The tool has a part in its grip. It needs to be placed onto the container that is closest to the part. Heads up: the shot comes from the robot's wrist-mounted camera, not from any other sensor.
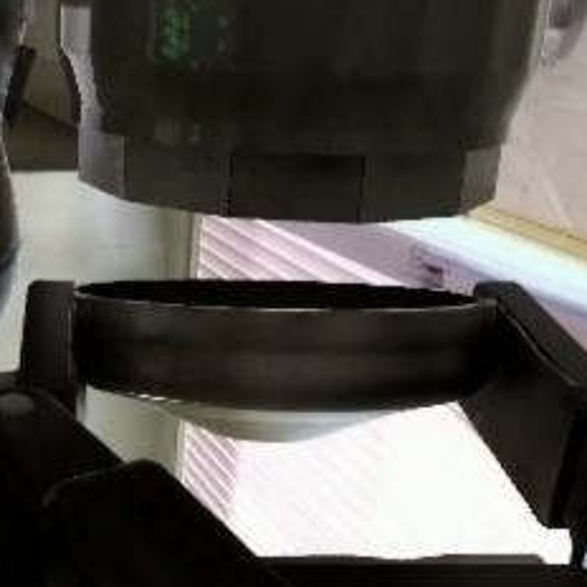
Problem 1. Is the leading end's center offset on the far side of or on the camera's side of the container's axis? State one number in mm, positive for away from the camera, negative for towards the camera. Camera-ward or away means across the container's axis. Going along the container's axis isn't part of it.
+2.5

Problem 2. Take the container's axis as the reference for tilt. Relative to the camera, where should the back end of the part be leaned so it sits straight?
Away from the camera

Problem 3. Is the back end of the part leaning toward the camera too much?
Yes

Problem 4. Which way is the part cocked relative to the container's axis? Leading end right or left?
left

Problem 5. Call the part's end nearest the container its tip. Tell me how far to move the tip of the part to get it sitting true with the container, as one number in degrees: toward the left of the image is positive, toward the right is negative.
-3°

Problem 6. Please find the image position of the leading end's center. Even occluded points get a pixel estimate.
[271, 291]

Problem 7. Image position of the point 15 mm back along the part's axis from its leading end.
[268, 384]

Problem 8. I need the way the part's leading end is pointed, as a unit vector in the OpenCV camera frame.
[0.02, -0.99, -0.12]

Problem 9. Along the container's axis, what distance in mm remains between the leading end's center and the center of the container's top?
18.0 mm

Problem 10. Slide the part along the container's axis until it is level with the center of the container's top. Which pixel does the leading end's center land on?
[282, 179]

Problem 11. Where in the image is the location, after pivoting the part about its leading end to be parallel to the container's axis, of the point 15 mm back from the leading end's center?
[263, 379]
